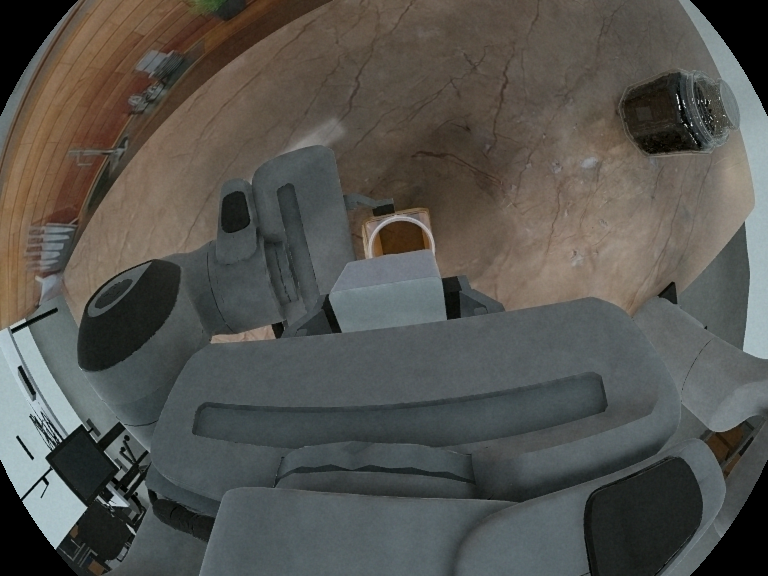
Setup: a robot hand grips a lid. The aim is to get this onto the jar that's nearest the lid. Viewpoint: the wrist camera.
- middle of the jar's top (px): (401,251)
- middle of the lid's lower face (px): (396,292)
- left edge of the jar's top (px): (368,250)
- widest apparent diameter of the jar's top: 66 px
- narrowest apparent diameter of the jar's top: 64 px
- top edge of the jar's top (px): (402,218)
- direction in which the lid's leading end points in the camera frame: [0.08, -0.53, 0.84]
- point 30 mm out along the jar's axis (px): (402,258)

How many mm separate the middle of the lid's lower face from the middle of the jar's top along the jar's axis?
Can't tell exactly when looking along the axis: roughly 26 to 49 mm. A look from the side would settle it.
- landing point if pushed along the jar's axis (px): (396,276)

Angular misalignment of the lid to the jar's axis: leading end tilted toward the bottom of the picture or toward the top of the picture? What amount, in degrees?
16° up

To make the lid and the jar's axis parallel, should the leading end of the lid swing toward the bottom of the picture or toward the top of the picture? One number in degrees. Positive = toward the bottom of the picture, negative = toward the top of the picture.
+16

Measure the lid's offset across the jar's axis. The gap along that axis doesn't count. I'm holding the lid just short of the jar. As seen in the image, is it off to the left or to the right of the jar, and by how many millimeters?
To the left, 3.5 mm

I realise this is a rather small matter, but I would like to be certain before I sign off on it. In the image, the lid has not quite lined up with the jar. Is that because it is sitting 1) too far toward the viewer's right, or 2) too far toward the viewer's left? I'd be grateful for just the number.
2

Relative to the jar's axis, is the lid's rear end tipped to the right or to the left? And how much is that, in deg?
2° left

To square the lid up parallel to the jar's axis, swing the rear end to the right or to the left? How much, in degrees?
2° right

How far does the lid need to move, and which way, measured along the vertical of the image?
19.0 mm toward the top
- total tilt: 16°
